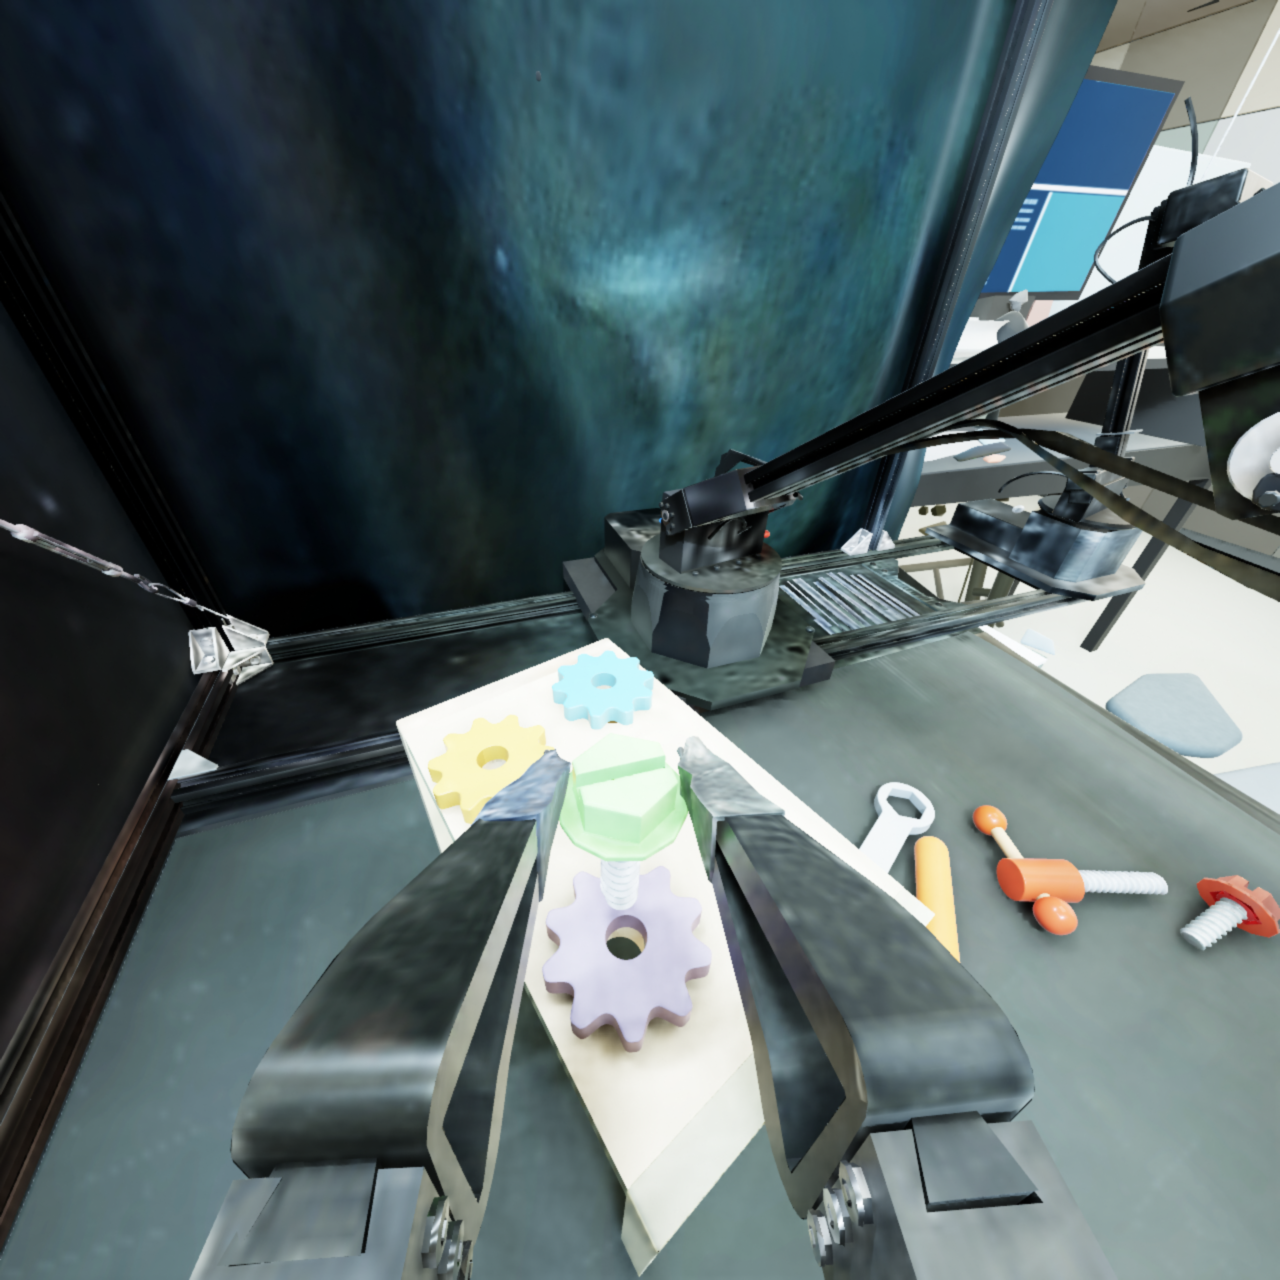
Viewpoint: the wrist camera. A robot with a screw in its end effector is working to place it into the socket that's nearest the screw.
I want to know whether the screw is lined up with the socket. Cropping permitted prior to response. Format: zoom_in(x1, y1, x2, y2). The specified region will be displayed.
zoom_in(540, 810, 740, 1010)
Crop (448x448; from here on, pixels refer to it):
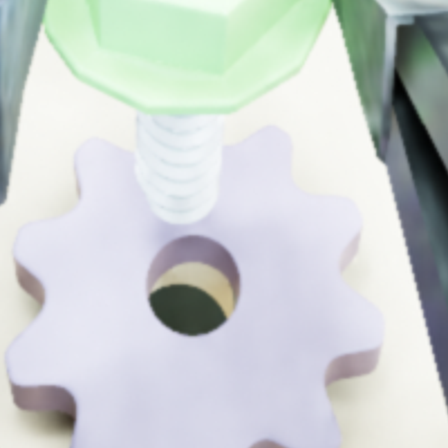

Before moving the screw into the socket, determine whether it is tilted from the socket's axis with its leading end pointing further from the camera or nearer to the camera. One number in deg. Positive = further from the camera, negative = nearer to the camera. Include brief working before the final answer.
Leading end at (181, 186)
30 mm back along its center line: (187, 65)
If it were straight, that would be at (181, 64)
The difference has a component of 1.1 px nearer to the camera
At about 7.08 px/mm, that's 1.1 / 7.08 = 0.2 mm
Its top leans asin(0.2 / 30) = 0° that way
Answer: 0

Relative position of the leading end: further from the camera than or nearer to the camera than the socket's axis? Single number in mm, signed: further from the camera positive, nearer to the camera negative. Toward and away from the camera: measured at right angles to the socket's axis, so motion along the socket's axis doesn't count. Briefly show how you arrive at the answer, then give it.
Leading end at (181, 186), socket at (193, 283)
Gap along the axis ≈ 9.1 mm
Pushed straight in, it lands at (181, 218)
Its miss has a component of 64.6 px further from the camera
Scale that way ≈ 7.18 px/mm
Offset = 64.6 / 7.18 = 9.0 mm
Answer: 9.0

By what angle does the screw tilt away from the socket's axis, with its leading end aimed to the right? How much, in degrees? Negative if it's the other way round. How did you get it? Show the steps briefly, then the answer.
Leading end at (181, 186)
30 mm back along its center line: (187, 65)
If it were straight, that would be at (181, 64)
The difference has a component of 5.2 px to the right
At about 7.82 px/mm, that's 5.2 / 7.82 = 0.7 mm
Its top leans asin(0.7 / 30) = 1° that way, so its leading end points to the left
Answer: -1
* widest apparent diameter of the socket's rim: 101 px
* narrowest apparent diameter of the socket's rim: 93 px
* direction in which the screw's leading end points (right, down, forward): [-0.05, 0.81, 0.58]
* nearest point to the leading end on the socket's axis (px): (193, 251)
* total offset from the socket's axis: 9.2 mm
